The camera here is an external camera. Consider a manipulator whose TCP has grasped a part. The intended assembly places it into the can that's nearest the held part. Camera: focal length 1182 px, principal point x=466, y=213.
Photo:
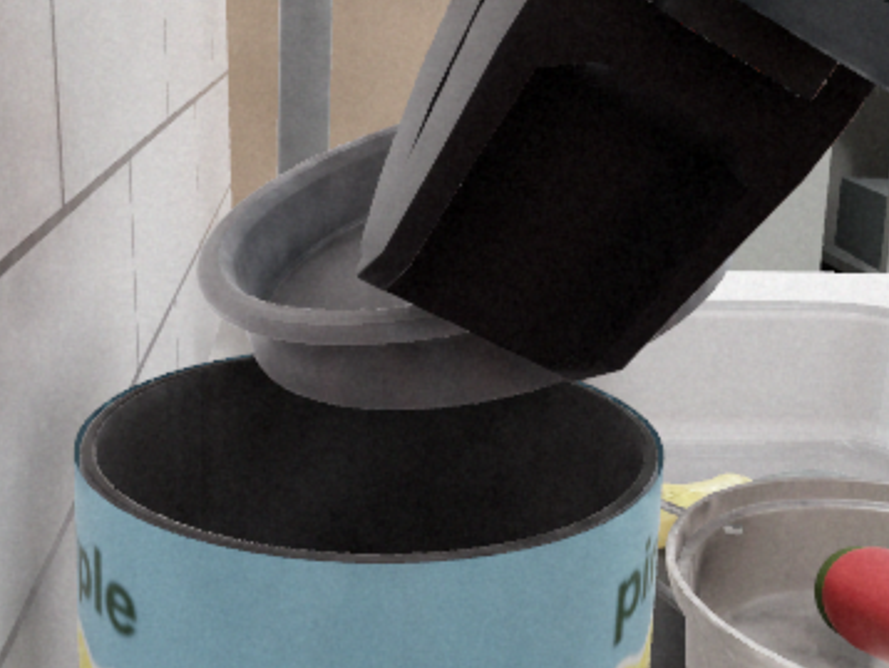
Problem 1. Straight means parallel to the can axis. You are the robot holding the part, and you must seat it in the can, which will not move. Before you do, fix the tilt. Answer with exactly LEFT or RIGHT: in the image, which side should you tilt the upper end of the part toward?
RIGHT
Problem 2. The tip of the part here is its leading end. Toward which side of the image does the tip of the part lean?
Right
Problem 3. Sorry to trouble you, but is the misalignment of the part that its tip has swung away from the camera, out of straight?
Yes
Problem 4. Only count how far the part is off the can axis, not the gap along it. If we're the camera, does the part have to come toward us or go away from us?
toward us
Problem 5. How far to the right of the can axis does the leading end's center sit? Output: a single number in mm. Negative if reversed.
12.8
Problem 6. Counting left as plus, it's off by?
-12.8 mm
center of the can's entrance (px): x=375, y=429
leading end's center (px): x=490, y=273
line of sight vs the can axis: 69 deg
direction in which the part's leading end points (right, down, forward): [0.23, 0.90, 0.37]
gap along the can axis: 15.3 mm
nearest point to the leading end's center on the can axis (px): x=379, y=297
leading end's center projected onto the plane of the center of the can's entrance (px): x=485, y=394
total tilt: 20 deg
